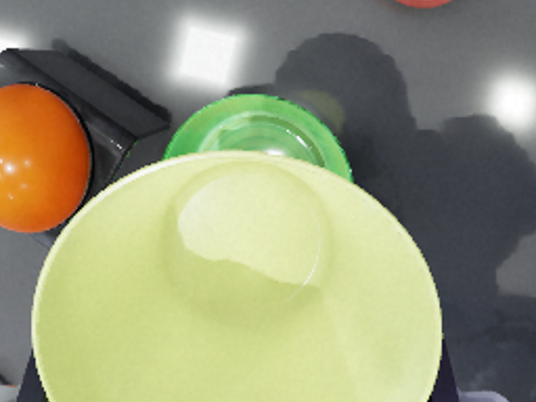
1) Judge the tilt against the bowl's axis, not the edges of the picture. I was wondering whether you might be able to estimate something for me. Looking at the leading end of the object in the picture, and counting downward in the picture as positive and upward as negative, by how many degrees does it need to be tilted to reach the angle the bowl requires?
-1.9°

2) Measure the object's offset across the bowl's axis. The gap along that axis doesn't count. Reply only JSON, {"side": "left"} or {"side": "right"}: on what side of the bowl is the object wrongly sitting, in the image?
{"side": "right"}

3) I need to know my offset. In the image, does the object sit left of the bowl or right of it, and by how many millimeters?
Right of it, 16.6 mm

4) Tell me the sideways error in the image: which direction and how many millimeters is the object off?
Right, 16.6 mm

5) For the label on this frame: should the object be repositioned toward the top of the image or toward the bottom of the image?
Bottom

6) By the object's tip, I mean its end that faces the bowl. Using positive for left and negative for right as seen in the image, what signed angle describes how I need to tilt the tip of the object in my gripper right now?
-6.8°

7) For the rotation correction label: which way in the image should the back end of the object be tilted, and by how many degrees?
Left, 6.8°

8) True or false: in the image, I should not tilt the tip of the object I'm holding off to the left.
True
